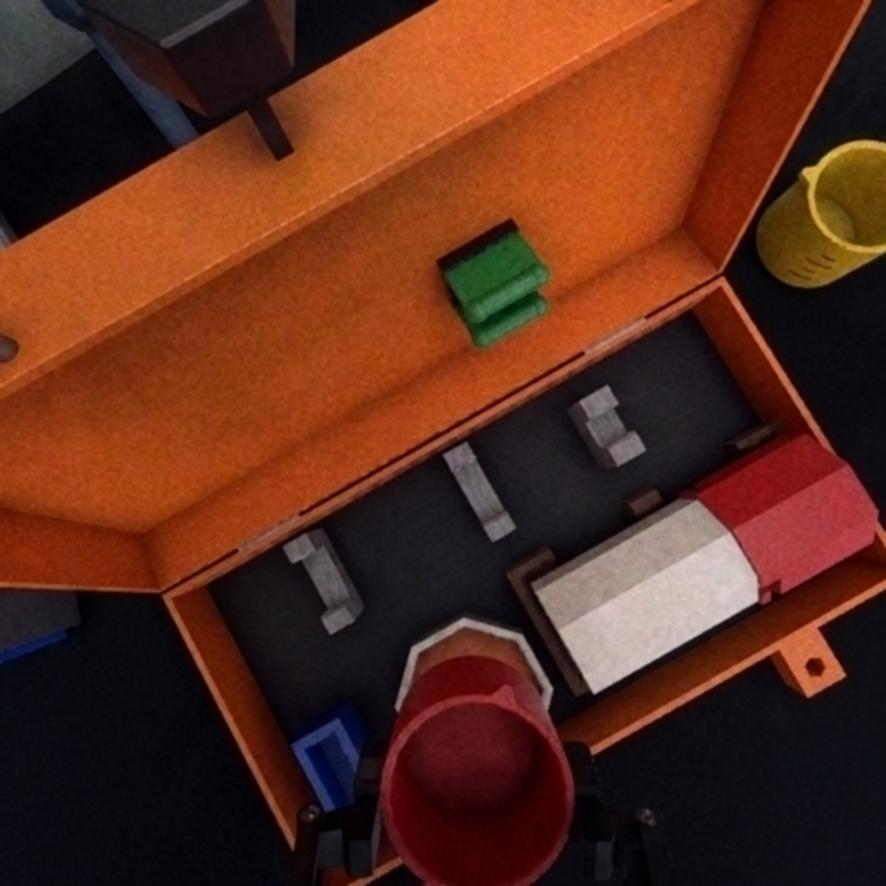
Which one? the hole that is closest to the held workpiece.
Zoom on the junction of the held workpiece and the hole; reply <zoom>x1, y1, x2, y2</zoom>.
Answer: <zoom>370, 530, 710, 870</zoom>
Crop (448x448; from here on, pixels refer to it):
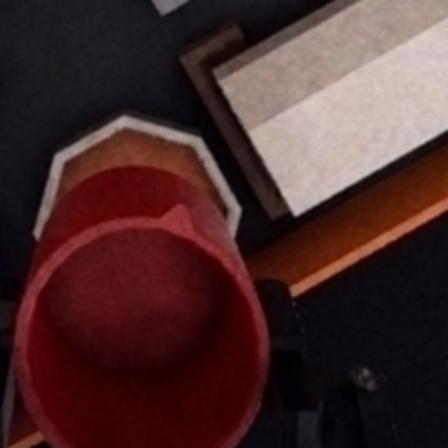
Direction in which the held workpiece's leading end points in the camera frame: [0.03, 0.10, 1.00]
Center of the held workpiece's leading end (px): [136, 270]
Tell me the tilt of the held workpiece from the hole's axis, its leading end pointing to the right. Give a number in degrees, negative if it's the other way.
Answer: -1
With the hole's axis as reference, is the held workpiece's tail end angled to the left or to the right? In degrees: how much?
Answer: 1 degree right
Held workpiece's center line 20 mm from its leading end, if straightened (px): [137, 306]
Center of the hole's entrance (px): [137, 222]
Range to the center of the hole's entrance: 28.1 cm
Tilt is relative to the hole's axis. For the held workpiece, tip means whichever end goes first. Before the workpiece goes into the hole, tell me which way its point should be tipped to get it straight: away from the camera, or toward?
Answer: Toward
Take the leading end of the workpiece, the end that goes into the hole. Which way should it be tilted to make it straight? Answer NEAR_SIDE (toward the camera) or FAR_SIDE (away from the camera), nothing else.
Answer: NEAR_SIDE
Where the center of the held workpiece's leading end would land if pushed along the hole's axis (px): [134, 203]
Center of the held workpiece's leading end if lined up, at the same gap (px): [139, 293]
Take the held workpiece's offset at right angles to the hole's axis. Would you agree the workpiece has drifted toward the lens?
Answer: Yes
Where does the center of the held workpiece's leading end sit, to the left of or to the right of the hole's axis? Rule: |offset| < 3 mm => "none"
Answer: none
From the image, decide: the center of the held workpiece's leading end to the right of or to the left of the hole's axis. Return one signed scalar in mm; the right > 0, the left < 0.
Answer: -1
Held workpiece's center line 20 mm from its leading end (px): [138, 303]
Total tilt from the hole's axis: 2 degrees
